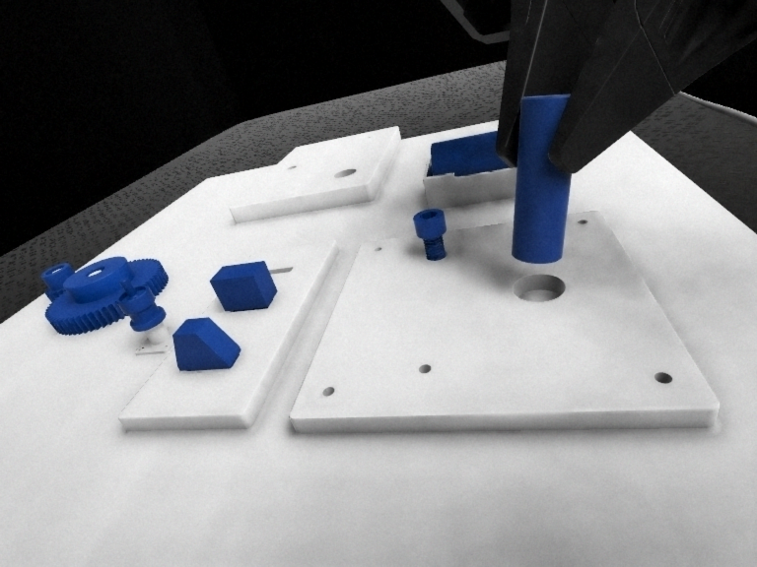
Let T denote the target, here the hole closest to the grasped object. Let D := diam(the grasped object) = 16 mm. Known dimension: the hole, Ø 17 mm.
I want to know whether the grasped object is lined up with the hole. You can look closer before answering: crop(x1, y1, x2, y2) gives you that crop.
crop(380, 50, 680, 350)
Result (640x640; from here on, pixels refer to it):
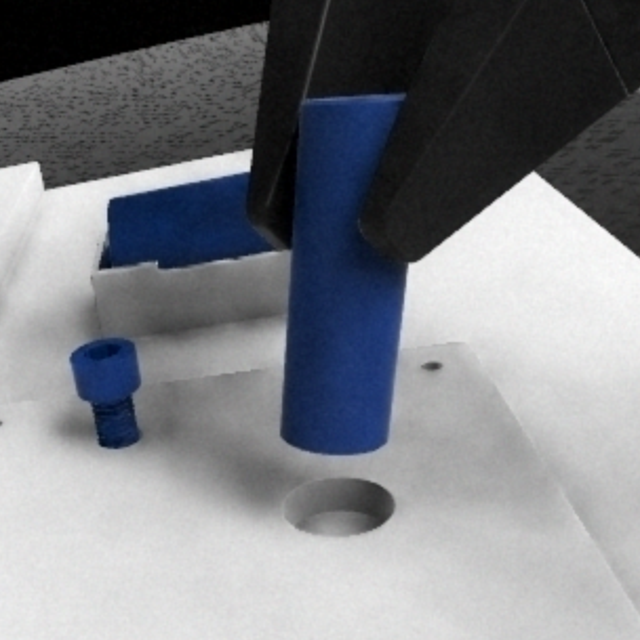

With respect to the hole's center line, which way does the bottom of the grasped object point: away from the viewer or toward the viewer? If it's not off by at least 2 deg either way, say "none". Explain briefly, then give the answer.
If it were straight, the grasped object would be seen about 60° from end-on
It's seen about 70° from end-on
Its top leans 70 - 60 = 10° away from the viewer, so its bottom points toward the viewer
So: Toward
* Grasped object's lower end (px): (333, 438)
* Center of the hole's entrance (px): (337, 505)
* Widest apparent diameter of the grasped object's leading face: 108 px
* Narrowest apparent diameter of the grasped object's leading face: 35 px
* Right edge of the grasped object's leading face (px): (388, 440)
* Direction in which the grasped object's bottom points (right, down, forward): [0.06, 0.91, 0.40]
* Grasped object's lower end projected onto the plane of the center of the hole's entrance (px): (336, 506)
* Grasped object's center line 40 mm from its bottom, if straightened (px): (319, 182)
